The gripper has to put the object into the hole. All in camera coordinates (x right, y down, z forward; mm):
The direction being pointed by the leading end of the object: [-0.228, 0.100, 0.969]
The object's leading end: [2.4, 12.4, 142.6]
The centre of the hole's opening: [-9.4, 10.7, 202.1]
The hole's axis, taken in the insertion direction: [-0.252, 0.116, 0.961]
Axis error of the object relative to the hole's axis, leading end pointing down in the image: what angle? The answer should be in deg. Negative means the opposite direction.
-1
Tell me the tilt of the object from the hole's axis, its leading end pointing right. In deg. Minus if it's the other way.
1
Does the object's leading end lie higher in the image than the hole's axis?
No
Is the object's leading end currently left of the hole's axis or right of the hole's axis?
Left
